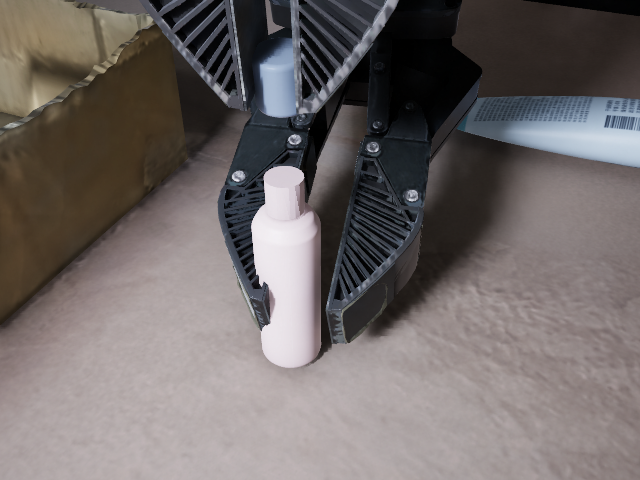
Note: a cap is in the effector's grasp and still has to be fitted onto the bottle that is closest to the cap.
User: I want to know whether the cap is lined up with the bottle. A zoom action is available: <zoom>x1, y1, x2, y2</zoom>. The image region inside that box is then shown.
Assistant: <zoom>130, 0, 380, 250</zoom>
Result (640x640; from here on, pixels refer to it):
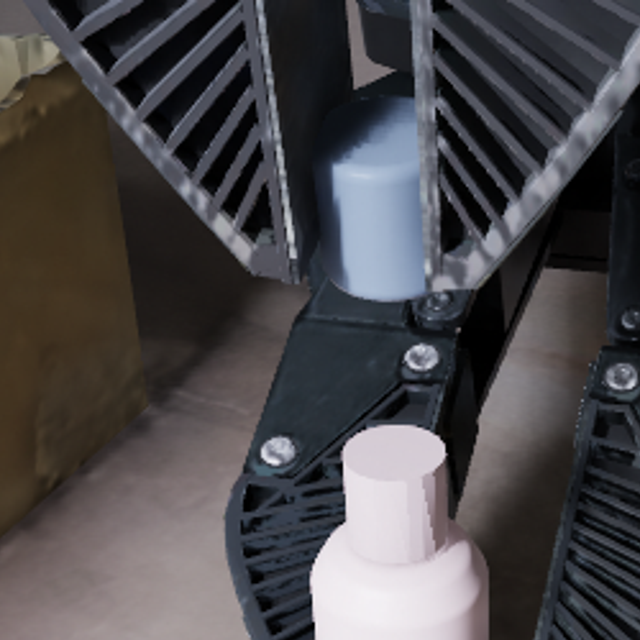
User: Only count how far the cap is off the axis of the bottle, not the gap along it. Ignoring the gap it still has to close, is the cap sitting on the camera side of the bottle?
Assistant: No
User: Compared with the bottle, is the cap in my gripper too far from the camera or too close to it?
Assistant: It's too far from the camera.
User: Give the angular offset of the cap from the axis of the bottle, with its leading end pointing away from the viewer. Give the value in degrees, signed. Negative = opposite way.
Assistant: 8
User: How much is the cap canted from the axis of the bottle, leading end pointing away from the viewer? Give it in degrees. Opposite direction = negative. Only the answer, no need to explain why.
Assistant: 8
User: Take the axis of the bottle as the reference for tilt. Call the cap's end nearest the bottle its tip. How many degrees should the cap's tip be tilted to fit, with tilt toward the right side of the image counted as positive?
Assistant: -3°
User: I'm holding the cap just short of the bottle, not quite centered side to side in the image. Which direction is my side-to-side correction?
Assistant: Leftward.
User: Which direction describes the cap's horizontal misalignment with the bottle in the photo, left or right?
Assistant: Right
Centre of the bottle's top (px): (394, 452)
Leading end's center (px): (395, 262)
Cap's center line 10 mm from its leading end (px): (387, 176)
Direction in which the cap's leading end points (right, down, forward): [0.04, 0.69, 0.73]
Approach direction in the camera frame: [0.00, 0.79, 0.62]
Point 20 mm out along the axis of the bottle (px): (387, 287)
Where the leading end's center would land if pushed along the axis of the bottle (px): (402, 440)
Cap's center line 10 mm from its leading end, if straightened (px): (392, 169)
